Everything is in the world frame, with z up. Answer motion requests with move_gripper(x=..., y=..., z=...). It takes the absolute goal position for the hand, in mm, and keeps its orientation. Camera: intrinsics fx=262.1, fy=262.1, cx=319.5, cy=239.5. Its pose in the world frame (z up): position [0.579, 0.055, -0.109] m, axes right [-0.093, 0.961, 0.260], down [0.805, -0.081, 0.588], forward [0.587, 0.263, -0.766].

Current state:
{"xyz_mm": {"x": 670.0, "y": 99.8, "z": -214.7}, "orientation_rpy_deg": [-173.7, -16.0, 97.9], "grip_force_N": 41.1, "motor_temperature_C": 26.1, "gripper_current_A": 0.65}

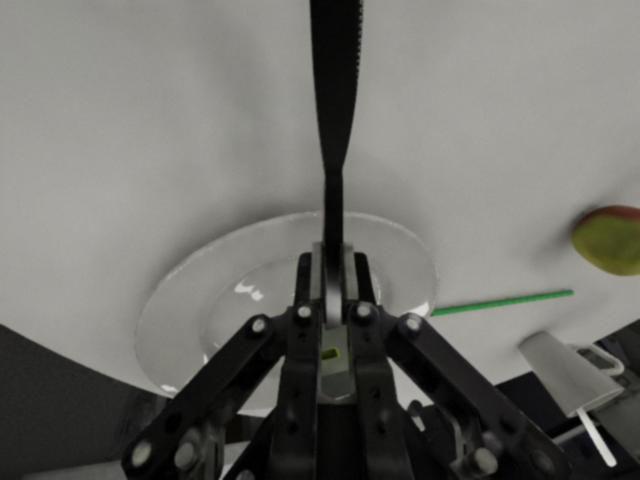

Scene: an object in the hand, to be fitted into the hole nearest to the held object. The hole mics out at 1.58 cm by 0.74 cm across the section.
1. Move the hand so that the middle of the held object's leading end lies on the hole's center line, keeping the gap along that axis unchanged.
move_gripper(x=670.0, y=99.9, z=-214.6)
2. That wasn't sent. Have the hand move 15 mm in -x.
move_gripper(x=655.0, y=99.8, z=-214.7)
